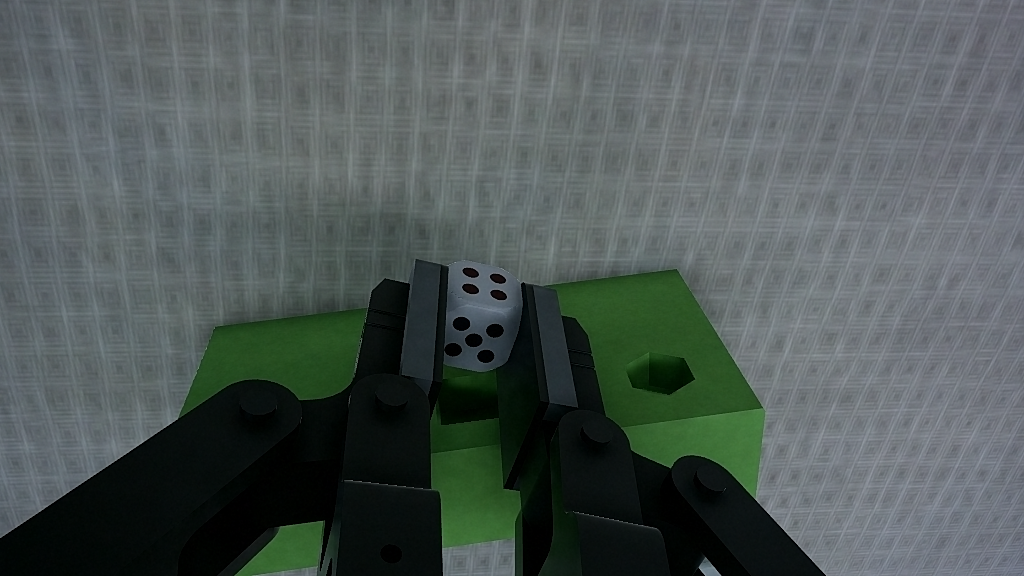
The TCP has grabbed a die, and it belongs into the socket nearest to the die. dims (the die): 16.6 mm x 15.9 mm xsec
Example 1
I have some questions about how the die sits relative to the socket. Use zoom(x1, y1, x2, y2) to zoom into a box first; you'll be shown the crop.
zoom(350, 240, 590, 480)
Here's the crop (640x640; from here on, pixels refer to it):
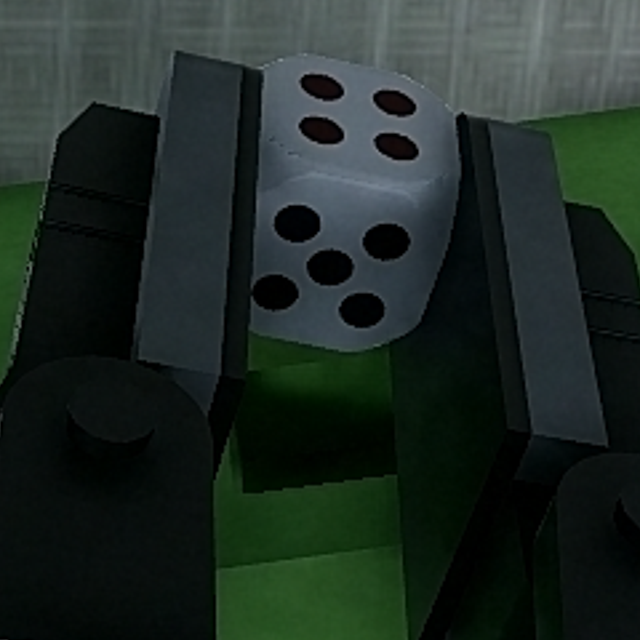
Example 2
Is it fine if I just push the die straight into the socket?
Not yet. Tilt the die's rear end 20 degrees to the left and 7 degrees further from the camera, pivoting on its leading end. Roll it 4 degrees anticlockwise, as seen from its rear end. Shift the die 0.8 mm to the right and 3.6 mm further from the camera. Then guide it straight in.
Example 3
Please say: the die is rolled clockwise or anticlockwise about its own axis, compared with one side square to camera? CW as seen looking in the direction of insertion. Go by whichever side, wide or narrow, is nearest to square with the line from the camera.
Anticlockwise
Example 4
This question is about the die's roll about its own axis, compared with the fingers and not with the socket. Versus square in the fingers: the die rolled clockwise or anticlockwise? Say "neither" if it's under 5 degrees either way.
neither
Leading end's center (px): (303, 283)
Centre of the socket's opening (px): (330, 419)
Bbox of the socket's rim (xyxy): [226, 348, 443, 496]
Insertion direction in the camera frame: [0.08, 0.86, 0.51]
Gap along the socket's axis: 16.5 mm
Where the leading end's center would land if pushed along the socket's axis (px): (325, 447)
